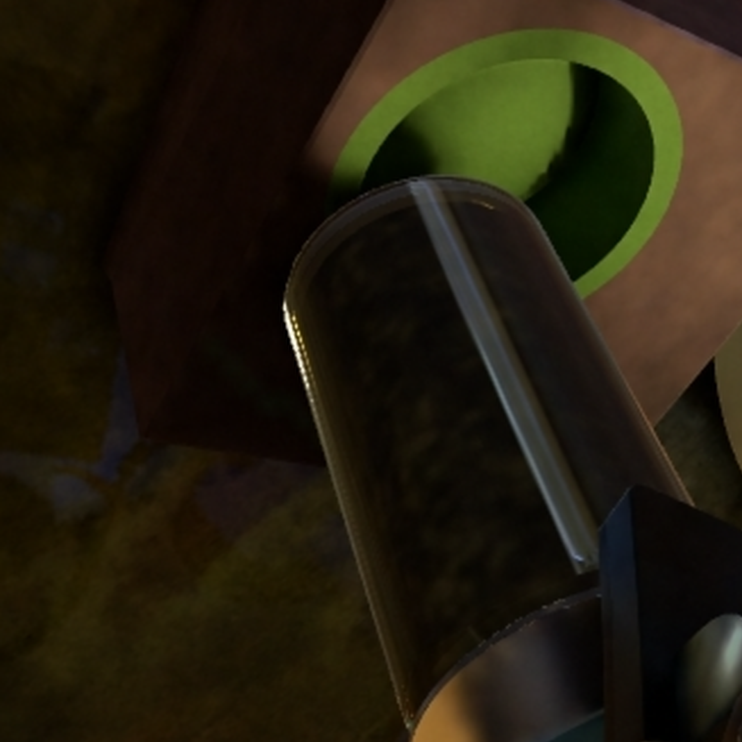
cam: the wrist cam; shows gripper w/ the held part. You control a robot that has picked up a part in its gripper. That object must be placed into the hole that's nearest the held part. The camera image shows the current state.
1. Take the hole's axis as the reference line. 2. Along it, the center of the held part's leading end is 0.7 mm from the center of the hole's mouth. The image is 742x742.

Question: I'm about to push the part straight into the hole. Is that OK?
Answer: Not yet. Shift the part 19 mm right and 6 mm to the near side. Then guide it straight in.
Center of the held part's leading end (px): [415, 277]
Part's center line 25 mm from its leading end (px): [460, 385]
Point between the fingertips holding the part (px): [596, 662]
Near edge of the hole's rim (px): [459, 78]
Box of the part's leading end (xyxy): [284, 170, 538, 373]
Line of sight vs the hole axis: 43°
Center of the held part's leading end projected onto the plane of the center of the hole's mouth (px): [414, 275]
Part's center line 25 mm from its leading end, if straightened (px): [461, 386]
